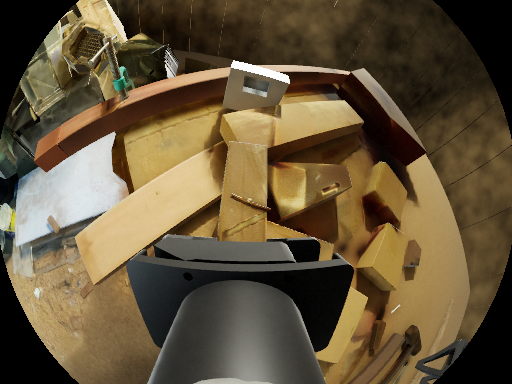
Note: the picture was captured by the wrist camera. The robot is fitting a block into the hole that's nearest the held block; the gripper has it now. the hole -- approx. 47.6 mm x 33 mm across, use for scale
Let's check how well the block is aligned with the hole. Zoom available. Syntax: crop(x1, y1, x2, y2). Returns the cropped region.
crop(120, 20, 370, 270)
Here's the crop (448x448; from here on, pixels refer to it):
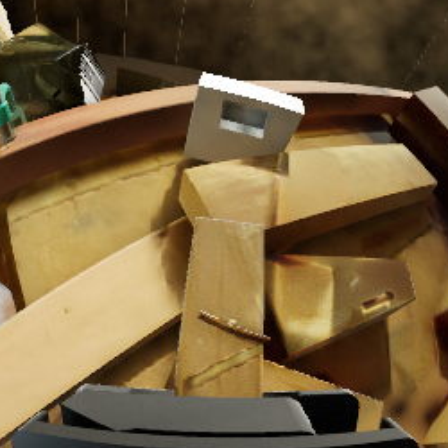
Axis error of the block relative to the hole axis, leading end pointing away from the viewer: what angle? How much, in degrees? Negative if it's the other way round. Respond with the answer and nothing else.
1.7
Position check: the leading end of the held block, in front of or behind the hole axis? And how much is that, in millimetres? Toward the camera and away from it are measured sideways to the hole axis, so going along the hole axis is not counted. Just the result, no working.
in front, 0.1 mm
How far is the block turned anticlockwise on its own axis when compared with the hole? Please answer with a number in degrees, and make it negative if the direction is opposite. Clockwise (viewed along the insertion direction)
8.1
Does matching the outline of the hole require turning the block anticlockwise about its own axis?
no
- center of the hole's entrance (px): (244, 119)
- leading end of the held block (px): (230, 235)
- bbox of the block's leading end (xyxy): [196, 215, 264, 253]
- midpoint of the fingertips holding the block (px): (218, 403)
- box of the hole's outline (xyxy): [219, 99, 270, 138]
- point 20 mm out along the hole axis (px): (242, 131)
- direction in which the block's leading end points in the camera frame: [0.06, -0.90, 0.43]
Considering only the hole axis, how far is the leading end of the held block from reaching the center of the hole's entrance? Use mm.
Hard to tell from this far: roughly 113 to 146 mm. A closer look would settle it.
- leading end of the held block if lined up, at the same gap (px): (230, 235)
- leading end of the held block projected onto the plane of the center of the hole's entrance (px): (244, 119)
